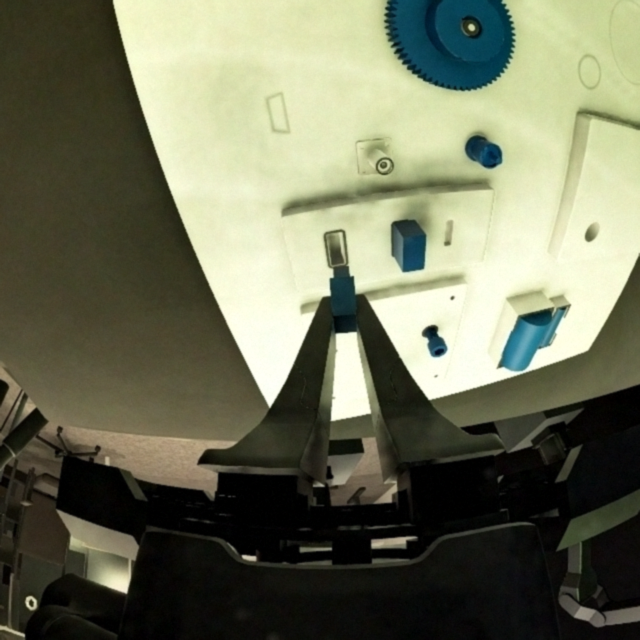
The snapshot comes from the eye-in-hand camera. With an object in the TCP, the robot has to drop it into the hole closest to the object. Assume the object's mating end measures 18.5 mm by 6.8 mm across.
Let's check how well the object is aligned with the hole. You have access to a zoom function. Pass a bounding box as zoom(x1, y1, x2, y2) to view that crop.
zoom(280, 180, 450, 350)
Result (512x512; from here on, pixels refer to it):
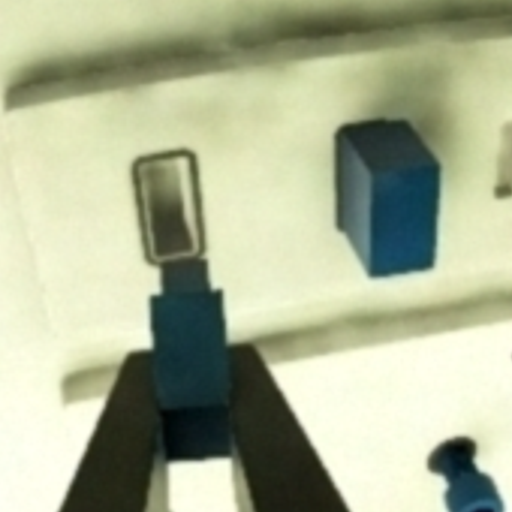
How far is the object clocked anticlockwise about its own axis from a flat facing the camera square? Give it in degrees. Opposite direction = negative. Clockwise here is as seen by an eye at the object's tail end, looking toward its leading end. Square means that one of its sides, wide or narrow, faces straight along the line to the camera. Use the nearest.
2
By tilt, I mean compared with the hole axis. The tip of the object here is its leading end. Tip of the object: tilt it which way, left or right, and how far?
8° to the left
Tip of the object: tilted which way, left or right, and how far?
8° to the right
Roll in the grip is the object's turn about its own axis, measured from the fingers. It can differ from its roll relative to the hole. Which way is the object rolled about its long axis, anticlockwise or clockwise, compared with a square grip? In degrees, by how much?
Anticlockwise, 1°
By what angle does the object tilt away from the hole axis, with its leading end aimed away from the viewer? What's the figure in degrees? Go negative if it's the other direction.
2
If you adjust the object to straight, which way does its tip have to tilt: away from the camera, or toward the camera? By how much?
Toward the camera, 2 degrees
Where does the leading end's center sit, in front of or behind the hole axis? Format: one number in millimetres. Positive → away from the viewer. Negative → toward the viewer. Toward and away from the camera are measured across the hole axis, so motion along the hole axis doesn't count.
-2.8
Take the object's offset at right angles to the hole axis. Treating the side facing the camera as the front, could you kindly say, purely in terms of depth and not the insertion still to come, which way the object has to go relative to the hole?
Toward the back
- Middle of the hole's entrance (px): [170, 210]
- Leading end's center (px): [189, 311]
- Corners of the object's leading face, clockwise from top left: [159, 262], [207, 257], [217, 357], [172, 361]
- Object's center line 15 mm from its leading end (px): [194, 379]
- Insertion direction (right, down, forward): [-0.12, -0.69, 0.71]
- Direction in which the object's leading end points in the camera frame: [0.01, -0.69, 0.72]
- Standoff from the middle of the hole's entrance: 31.7 mm
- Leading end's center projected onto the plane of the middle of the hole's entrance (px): [156, 200]
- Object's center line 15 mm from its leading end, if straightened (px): [209, 378]
